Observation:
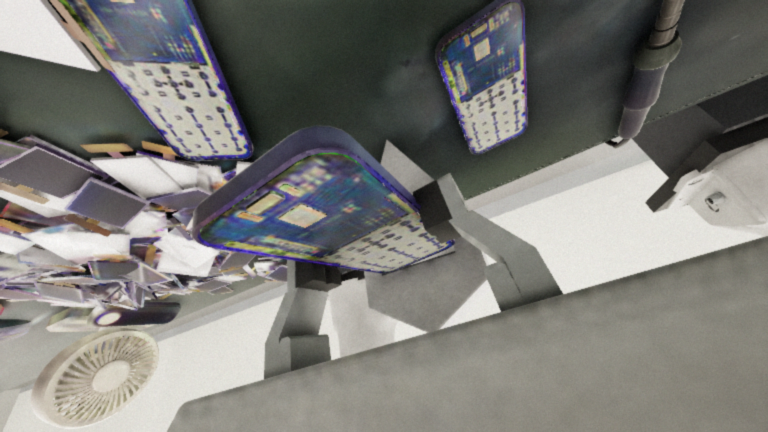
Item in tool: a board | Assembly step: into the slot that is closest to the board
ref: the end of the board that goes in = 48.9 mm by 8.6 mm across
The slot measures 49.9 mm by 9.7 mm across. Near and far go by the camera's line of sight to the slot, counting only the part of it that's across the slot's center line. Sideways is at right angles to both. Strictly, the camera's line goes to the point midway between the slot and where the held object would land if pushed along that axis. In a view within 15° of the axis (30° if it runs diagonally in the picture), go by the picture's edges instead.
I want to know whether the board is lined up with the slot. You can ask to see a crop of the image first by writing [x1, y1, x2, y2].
[110, 30, 490, 410]
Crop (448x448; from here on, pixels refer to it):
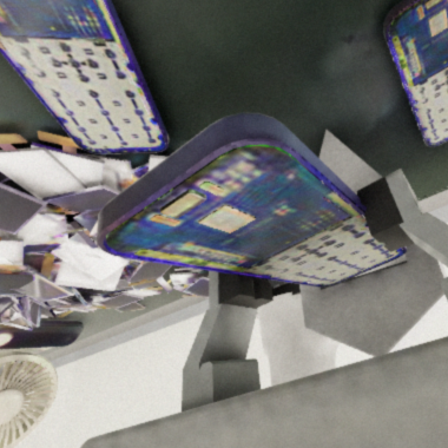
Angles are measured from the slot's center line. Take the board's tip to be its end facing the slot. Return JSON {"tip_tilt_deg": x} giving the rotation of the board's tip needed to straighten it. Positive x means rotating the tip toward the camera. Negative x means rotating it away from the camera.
{"tip_tilt_deg": 3}
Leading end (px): [364, 264]
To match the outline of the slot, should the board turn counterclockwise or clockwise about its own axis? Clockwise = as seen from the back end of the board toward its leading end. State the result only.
Clockwise
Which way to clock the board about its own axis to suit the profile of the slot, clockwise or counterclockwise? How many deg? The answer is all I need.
Clockwise, 5°
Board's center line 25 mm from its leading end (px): [345, 256]
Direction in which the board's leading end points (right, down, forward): [0.46, 0.28, 0.84]
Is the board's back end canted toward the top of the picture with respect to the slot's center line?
No
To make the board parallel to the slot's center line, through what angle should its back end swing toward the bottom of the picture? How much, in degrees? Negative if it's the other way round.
-3
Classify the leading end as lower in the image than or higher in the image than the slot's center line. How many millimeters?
Higher, 3.0 mm
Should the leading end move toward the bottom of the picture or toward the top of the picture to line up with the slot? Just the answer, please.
Down
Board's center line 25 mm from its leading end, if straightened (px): [344, 252]
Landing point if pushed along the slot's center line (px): [365, 265]
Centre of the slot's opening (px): [359, 268]
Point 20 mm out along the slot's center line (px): [343, 259]
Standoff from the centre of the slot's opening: 1.8 mm
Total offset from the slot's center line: 3.9 mm
